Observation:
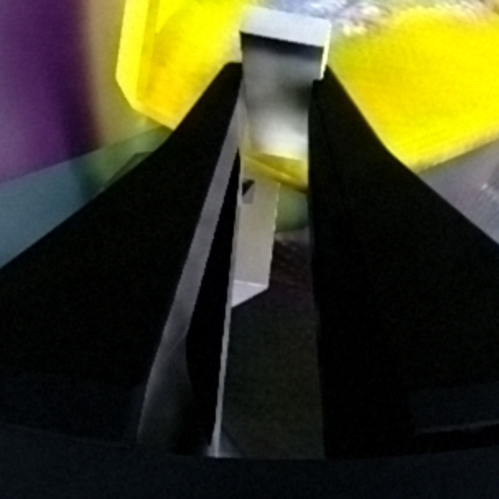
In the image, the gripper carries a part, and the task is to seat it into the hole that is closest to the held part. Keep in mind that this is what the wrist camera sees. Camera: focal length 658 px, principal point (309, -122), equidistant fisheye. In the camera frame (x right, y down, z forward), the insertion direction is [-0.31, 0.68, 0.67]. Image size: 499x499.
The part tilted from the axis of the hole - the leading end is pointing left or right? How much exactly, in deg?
15.0° right
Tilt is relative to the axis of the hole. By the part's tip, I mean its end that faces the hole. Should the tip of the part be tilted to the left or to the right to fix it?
The tip should be tilted to the left.
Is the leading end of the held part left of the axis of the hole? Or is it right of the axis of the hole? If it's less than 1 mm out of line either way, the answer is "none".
right
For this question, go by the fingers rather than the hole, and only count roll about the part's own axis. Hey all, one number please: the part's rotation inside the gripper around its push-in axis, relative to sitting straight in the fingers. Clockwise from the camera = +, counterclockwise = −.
10.3°
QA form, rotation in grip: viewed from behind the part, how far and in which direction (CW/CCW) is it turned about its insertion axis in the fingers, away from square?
10.3° CW
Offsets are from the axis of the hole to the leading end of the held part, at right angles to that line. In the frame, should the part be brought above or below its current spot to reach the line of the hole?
Below
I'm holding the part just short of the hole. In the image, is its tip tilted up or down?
Up
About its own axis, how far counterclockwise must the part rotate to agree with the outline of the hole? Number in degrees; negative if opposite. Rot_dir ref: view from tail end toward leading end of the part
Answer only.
4.6
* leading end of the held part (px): (281, 146)
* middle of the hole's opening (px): (224, 186)
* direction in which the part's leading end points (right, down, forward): [-0.05, 0.67, 0.74]
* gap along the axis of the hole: 28.0 mm
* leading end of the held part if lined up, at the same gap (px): (250, 149)
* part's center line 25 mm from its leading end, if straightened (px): (317, 100)
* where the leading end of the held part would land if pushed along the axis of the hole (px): (251, 183)
